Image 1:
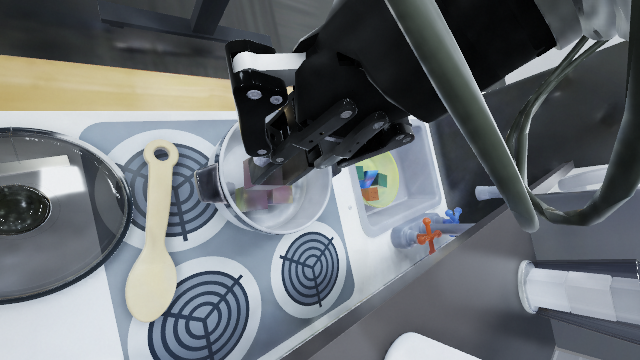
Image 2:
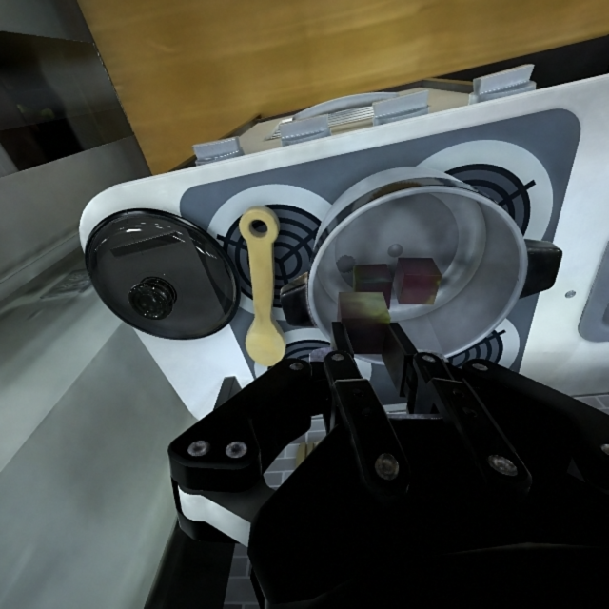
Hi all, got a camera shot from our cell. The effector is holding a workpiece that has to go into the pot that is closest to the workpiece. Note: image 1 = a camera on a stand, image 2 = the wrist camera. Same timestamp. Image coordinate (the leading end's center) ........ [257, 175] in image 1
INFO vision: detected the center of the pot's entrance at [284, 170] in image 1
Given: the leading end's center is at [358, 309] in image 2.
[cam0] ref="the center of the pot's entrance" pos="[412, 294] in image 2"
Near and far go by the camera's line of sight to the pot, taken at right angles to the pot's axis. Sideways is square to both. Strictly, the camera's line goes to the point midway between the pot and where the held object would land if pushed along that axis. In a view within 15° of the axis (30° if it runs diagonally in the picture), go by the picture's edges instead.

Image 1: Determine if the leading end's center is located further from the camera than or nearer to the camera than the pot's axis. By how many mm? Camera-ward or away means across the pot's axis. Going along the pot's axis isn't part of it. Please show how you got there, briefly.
Image 1: leading end at [257, 175], pot at [284, 170]
Image 2: leading end at [358, 309], pot at [412, 294]
Let g be the gap along the axis, d the offset away from image 1's camera, and s the offset downward in image 1
s ≈ -3.6 mm
In image 1 it looks -24.5 mm out along the axis: 0.53 g + 0.85 d + 0.01 s = -24.5
In image 2 it looks -31.6 mm across the axis (right is positive): 0.99 d - 0.12 s = -31.6
Solving: g = 5.7 mm, d = -32.4 mm
Answer: Nearer, 32.4 mm
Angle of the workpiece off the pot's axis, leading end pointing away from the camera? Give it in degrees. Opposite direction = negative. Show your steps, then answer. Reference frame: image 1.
If it were straight, the workpiece would be seen about 26° from end-on
It's seen about 28° from end-on
Its rear end leans 28 - 26 = 2° further from the camera, so its leading end points nearer to the camera
Answer: -2
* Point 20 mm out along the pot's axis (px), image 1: [295, 166]
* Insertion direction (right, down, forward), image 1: [-0.61, 0.14, 0.78]
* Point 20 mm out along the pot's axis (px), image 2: [420, 315]
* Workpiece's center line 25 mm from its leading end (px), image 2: [363, 336]
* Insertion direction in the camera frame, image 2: [0.05, -0.59, 0.81]
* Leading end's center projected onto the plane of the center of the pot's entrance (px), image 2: [357, 304]
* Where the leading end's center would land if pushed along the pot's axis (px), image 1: [254, 176]
